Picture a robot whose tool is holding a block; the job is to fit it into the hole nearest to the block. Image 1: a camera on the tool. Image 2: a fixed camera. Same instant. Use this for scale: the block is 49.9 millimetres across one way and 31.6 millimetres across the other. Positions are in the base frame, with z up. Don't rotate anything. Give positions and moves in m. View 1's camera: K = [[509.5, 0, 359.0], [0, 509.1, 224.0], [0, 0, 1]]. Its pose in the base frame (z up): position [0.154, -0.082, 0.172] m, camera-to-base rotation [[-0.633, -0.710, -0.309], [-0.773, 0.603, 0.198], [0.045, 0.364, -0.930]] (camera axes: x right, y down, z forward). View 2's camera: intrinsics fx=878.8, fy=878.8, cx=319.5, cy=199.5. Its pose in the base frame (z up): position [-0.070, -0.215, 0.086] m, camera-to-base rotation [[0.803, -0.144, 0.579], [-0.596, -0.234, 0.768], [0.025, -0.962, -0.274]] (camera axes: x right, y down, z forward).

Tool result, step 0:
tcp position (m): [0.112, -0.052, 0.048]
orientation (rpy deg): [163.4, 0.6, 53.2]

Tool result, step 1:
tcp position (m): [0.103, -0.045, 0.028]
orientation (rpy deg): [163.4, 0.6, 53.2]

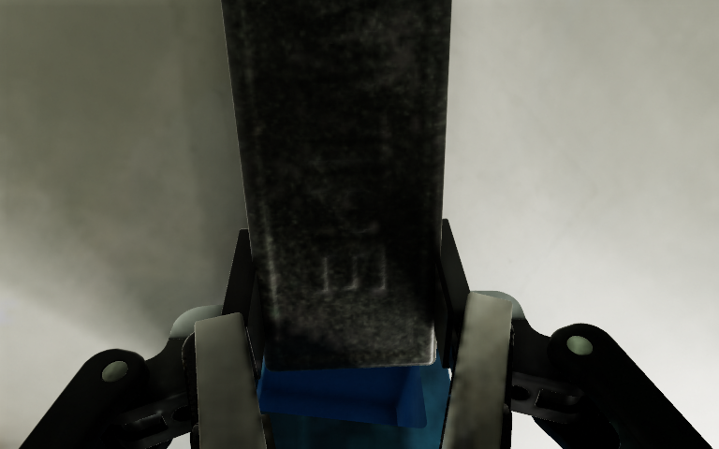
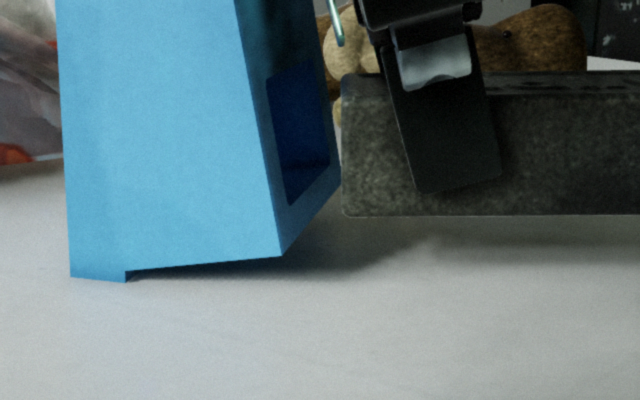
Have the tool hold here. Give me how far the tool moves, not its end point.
[0.000, 0.000, 0.000]

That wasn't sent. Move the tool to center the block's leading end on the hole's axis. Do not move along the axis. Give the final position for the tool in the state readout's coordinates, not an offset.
[0.103, -0.044, 0.033]

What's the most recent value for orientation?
[163.4, 0.6, 53.2]

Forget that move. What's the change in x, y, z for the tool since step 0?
[-0.009, 0.007, -0.020]
